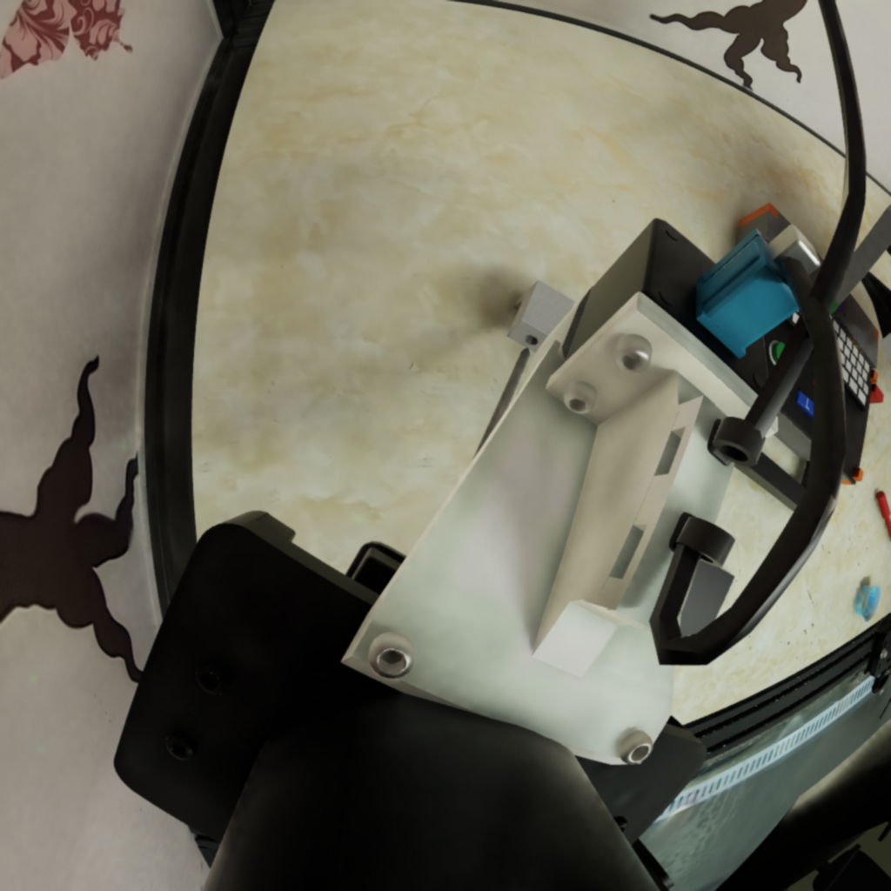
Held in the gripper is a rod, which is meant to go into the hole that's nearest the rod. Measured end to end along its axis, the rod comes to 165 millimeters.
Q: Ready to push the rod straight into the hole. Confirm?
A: Not yet. Swing the rod's rear end 16° to the far side, pivoting on its leading end. Shift the rod 2.3 mm to the near side. Then slide it straight in.
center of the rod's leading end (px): [527, 349]
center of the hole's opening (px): [530, 340]
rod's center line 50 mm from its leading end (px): [501, 409]
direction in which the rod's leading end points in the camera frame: [0.38, -0.73, 0.56]
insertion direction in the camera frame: [0.39, -0.87, 0.31]
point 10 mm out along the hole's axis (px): [525, 353]
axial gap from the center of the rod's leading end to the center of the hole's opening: 5.0 mm
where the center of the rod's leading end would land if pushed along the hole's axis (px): [530, 342]
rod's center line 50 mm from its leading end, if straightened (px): [497, 424]
